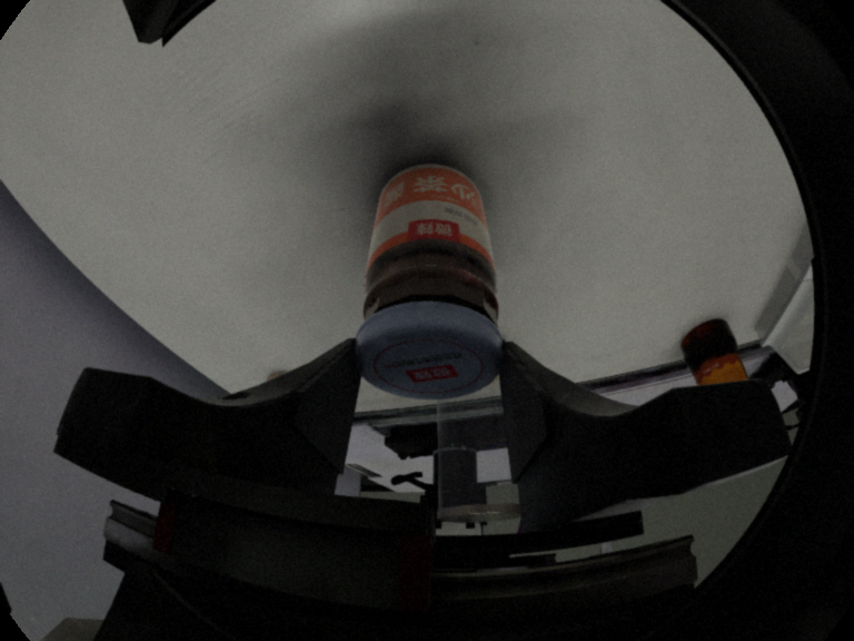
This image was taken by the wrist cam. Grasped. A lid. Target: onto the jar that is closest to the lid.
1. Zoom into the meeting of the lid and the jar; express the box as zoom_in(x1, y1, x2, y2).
zoom_in(310, 220, 560, 470)
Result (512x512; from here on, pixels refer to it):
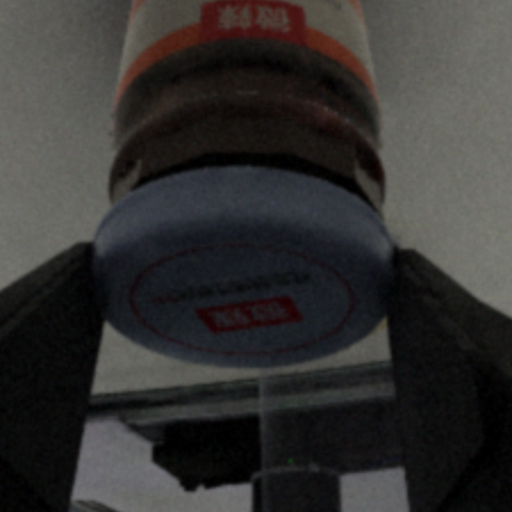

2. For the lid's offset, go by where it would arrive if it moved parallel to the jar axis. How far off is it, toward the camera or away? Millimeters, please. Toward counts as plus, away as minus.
-5.9 mm

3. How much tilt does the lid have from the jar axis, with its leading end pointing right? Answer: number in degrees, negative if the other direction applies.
+1

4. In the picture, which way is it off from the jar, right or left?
left

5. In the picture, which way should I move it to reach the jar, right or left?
right

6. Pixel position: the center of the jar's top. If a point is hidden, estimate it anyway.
[246, 241]

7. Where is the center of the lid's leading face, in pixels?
[242, 261]

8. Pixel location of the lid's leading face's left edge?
[95, 258]

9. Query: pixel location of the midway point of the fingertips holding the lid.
[242, 241]

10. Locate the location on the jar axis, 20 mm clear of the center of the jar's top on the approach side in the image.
[246, 329]

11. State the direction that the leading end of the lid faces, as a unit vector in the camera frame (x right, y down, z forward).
[0.02, -0.80, 0.60]

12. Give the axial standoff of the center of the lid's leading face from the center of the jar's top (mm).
1.0 mm

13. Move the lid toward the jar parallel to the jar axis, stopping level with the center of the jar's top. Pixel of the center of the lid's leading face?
[242, 257]

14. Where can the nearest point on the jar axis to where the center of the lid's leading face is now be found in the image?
[246, 245]

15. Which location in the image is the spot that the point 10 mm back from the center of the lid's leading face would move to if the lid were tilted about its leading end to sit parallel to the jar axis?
[242, 303]
